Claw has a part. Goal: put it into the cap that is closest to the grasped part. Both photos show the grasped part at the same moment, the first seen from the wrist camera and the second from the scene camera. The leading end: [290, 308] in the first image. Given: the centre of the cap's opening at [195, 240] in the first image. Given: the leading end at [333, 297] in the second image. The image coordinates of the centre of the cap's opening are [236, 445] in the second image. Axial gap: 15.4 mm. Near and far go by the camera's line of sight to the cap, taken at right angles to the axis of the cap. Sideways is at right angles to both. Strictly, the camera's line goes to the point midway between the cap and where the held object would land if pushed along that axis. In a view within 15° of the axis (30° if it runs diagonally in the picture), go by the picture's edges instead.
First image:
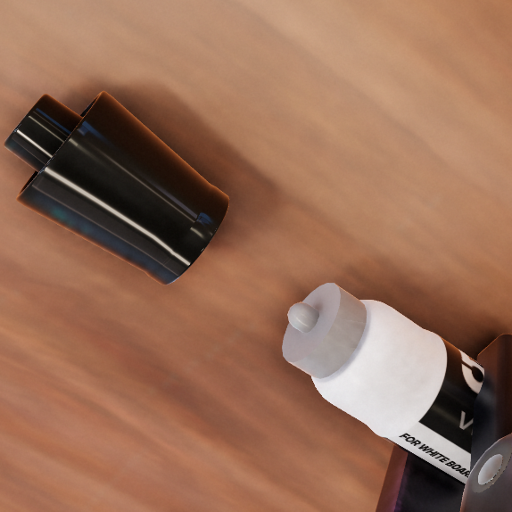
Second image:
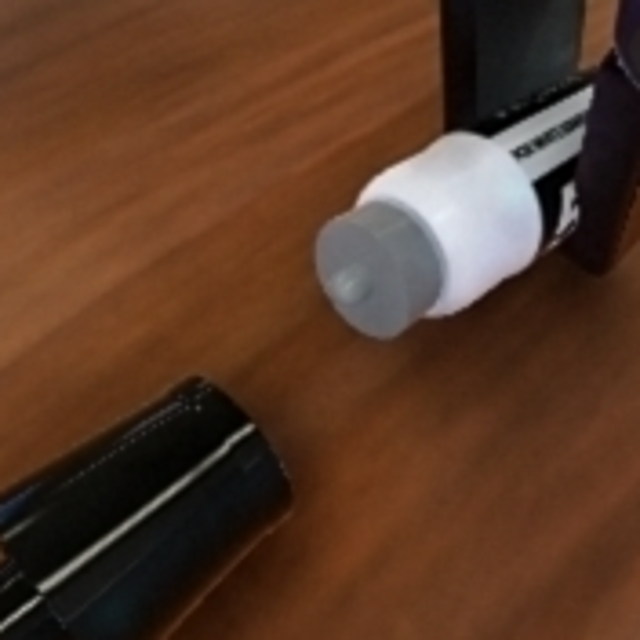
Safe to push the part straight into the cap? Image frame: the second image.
No. Tilt the part's tail end 3.9 degrees nearer to the camera, pivoting on its leading end. Move the part 5.6 mm toward the bottom of the picture and 3.5 mm further from the camera. Then push it straight in.
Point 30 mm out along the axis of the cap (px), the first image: [350, 350]
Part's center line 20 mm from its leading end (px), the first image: [392, 373]
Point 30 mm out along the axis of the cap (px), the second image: [446, 283]
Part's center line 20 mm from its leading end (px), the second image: [461, 216]
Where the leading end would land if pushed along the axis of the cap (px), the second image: [209, 386]
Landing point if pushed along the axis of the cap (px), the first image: [204, 247]
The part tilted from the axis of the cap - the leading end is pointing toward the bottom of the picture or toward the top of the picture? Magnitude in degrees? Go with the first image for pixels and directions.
2.4 degrees down
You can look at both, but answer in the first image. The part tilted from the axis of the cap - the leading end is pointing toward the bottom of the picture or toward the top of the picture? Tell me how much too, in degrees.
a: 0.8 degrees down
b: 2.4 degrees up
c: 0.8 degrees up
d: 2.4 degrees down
d
